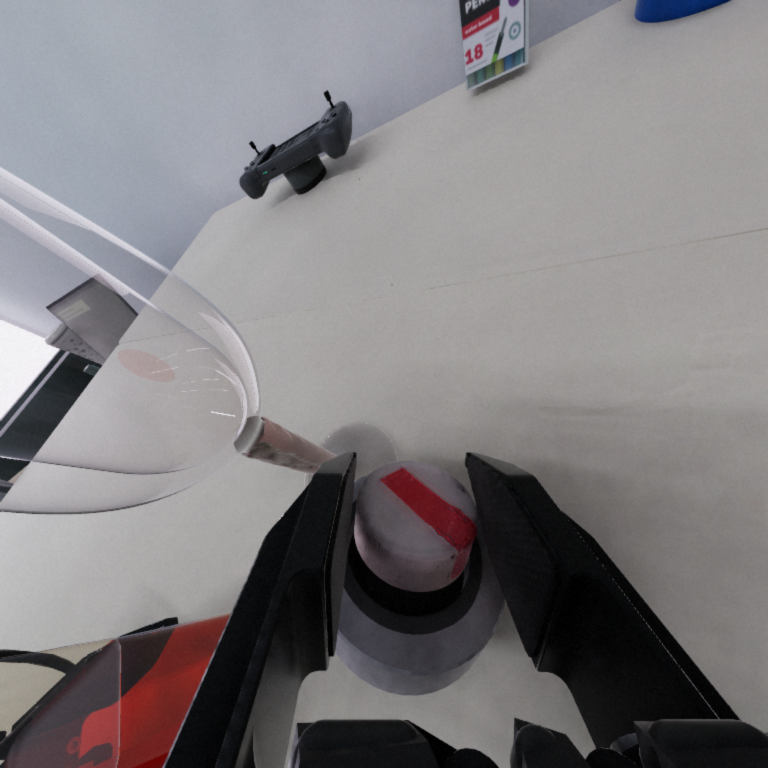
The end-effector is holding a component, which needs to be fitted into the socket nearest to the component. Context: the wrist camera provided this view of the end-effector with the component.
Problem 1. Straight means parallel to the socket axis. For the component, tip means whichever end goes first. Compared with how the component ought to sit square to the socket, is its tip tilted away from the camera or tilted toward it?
Toward it
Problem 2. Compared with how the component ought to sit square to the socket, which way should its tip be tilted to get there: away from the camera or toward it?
Away from the camera
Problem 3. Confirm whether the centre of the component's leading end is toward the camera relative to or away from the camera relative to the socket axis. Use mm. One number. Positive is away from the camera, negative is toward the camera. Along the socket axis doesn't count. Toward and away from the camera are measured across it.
2
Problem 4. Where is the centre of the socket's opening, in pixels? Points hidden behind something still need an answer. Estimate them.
[408, 541]
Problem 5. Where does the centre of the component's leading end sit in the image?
[411, 529]
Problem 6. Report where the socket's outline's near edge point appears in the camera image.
[394, 613]
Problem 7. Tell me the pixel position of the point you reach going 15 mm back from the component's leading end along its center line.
[417, 497]
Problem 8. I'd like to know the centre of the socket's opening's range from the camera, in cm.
11.1 cm
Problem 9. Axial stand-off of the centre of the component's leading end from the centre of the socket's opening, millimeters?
5 mm
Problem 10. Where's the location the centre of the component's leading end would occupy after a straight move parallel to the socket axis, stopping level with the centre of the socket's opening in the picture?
[409, 537]
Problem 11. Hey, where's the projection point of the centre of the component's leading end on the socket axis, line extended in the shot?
[409, 534]
